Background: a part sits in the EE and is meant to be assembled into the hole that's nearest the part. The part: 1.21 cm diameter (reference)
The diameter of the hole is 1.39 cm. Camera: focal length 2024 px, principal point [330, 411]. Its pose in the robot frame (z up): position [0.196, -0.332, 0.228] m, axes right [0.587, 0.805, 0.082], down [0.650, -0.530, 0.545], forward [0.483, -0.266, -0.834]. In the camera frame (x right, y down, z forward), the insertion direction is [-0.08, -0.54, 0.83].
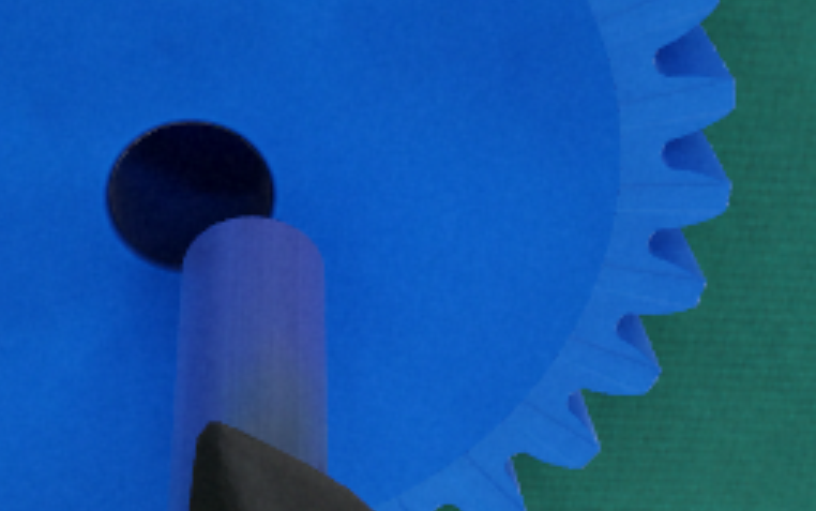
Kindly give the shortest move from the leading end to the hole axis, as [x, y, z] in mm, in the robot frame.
[-4.8, -2.7, 0.0]
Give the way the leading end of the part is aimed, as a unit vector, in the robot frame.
[-0.11, 0.16, -0.98]
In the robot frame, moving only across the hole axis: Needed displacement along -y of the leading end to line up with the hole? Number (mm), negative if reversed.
3
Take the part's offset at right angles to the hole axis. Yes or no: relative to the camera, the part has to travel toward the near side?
Yes
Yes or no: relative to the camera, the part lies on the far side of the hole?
Yes
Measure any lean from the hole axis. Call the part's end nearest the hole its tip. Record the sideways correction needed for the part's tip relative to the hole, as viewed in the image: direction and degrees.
Left, 4°
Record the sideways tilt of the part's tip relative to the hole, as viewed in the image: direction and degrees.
Right, 4°
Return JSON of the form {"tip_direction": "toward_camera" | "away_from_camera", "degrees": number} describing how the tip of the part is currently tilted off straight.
{"tip_direction": "toward_camera", "degrees": 10}
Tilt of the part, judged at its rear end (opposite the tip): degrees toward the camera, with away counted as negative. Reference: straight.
-10°
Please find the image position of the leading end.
[253, 269]
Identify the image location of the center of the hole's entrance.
[190, 198]
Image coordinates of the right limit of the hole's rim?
[269, 192]
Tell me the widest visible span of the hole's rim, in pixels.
158
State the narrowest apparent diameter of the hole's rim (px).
141
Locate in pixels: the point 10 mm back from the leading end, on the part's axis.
[251, 348]
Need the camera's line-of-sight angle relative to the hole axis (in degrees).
27
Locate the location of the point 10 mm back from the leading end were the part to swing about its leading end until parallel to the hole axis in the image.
[259, 329]
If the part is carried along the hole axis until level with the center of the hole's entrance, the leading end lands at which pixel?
[248, 218]
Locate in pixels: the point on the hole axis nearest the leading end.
[193, 248]
